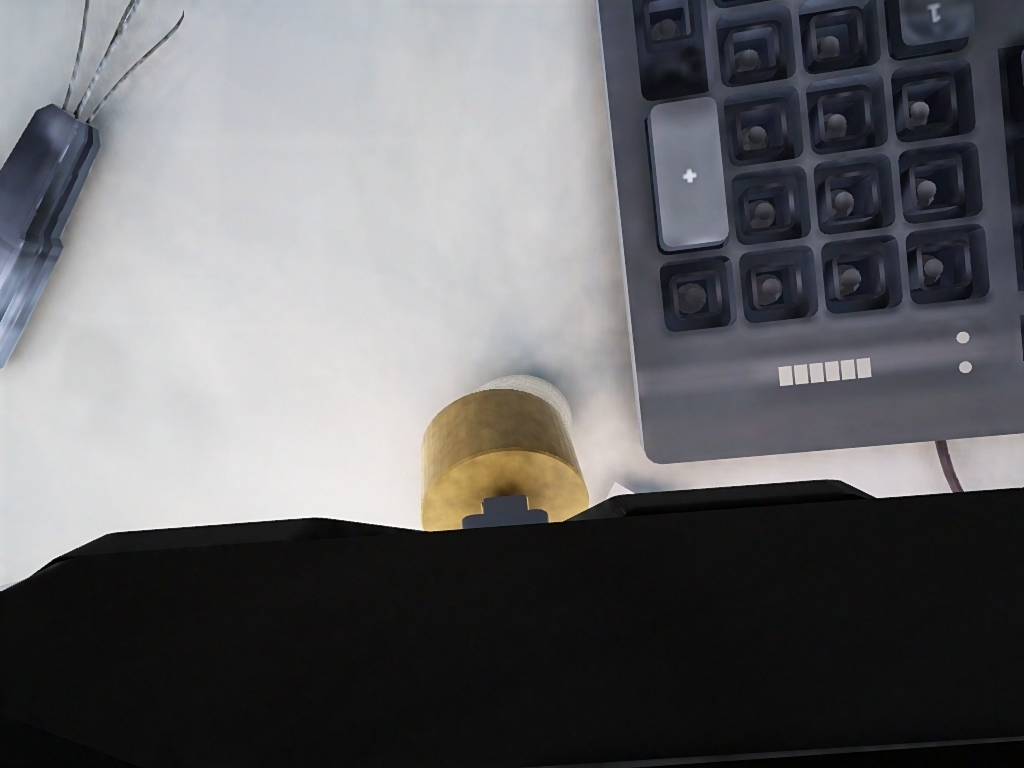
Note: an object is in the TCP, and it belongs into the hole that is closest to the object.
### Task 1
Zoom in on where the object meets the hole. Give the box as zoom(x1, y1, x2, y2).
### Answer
zoom(460, 430, 570, 540)
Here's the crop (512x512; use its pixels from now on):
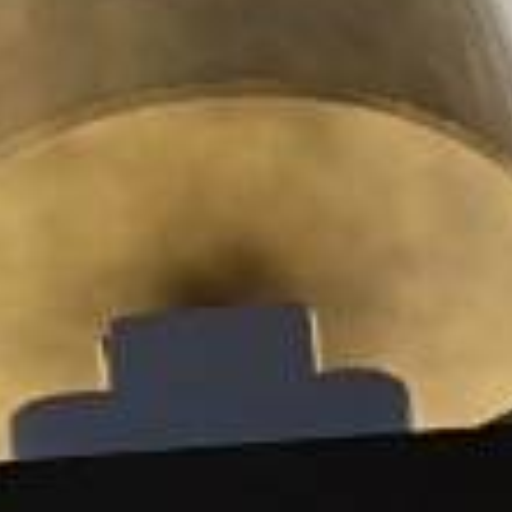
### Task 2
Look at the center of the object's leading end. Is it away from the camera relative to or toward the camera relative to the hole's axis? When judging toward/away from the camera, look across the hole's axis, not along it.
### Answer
Toward
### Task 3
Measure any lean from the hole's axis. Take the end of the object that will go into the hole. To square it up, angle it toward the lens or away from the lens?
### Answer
Away from the lens
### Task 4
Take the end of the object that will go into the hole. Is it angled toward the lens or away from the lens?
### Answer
Toward the lens
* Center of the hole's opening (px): (215, 397)
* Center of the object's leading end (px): (216, 368)
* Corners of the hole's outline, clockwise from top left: (94, 336), (314, 301), (331, 454), (120, 488)
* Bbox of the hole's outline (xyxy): [94, 301, 331, 488]
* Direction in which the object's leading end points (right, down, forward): [-0.05, -0.68, 0.73]
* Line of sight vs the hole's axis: 46.2°
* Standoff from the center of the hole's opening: 2 mm
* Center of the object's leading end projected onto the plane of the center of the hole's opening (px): (211, 340)
